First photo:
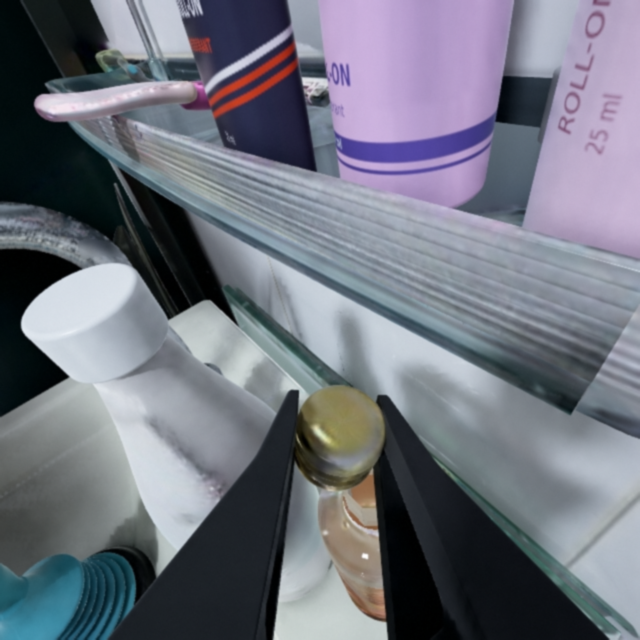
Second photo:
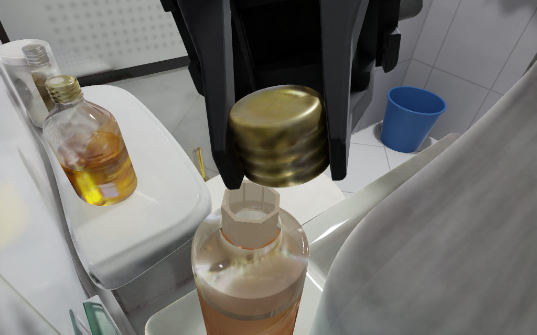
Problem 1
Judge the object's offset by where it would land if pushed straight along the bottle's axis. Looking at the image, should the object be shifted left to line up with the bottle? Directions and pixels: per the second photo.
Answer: Yes
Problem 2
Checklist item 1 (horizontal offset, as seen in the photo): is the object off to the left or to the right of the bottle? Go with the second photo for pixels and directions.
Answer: Right
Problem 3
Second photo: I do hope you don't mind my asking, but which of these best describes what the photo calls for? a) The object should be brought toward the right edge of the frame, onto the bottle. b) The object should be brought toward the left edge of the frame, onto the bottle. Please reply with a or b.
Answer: b
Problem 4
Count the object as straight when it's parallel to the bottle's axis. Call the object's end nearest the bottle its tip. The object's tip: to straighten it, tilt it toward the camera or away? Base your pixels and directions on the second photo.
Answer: Away, by 4.5°.
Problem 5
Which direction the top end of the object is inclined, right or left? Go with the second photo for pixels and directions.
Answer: It is inclined to the left.
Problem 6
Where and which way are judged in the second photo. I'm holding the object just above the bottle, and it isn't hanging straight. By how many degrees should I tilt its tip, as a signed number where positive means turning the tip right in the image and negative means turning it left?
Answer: -14.7°
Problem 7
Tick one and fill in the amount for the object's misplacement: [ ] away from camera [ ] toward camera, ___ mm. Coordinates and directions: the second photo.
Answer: Toward camera, 3 mm
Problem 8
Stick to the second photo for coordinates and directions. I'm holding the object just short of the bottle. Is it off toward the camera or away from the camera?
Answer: It's off toward the camera.
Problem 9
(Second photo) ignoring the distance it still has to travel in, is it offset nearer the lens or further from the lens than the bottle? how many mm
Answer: nearer the lens, 3 mm
